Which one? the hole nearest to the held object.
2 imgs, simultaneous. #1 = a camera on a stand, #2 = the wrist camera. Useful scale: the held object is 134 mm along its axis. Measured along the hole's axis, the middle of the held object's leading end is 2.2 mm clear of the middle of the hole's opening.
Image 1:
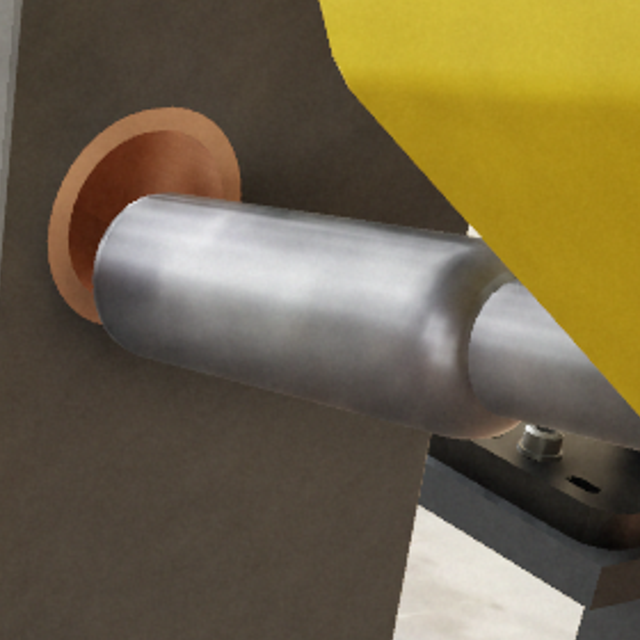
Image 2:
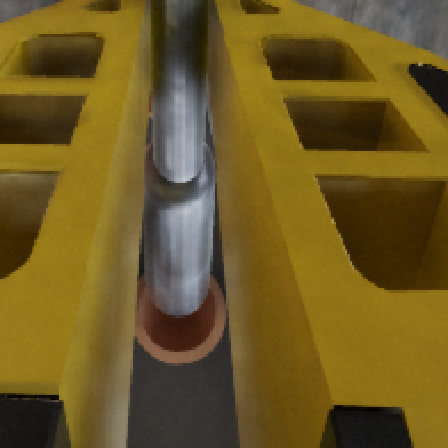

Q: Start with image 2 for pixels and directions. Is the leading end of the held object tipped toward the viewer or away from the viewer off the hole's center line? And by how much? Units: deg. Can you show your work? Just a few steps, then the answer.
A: Leading end at (177, 277)
50 mm back along its center line: (173, 118)
If it were straight, that would be at (177, 69)
The difference has a component of 43.0 px toward the viewer
At about 3.92 px/mm, that's 43.0 / 3.92 = 11.0 mm
Its back end leans asin(11.0 / 50) = 13° that way, so its leading end points away from the viewer
So: away, 13°
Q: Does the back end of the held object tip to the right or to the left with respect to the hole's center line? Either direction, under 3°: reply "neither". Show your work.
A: Leading end at (177, 277)
50 mm back along its center line: (173, 118)
If it were straight, that would be at (177, 69)
The difference has a component of 3.2 px to the left
At about 5.35 px/mm, that's 3.2 / 5.35 = 0.6 mm
Its back end leans asin(0.6 / 50) = 1° that way, so its leading end points to the right
So: neither
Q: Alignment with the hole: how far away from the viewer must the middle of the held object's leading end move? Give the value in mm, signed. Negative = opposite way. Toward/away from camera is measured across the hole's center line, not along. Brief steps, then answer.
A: Image 2: leading end at (177, 277), hole at (177, 307)
Image 1: leading end at (153, 274), hole at (147, 219)
Let g be the gap along the axis, d the offset away from image 2's camera, and s the offset to the right in image 2
s ≈ 0.0 mm
In image 2 it looks 4.6 mm out along the axis: 0.58 g + 0.81 d = 4.6
In image 1 it looks 3.8 mm across the axis (down is positive): 0.92 d + 0.39 s = 3.8
Solving: g = 2.2 mm, d = 4.1 mm
So: -4.1
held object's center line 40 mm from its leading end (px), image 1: (526, 346)
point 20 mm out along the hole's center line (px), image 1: (302, 302)
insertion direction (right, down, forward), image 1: [-0.58, -0.38, 0.73]
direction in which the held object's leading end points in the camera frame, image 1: [-0.61, -0.17, 0.77]
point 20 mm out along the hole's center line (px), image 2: (177, 226)
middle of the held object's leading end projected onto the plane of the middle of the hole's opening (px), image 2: (177, 285)
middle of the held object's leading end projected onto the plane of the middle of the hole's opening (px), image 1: (138, 265)
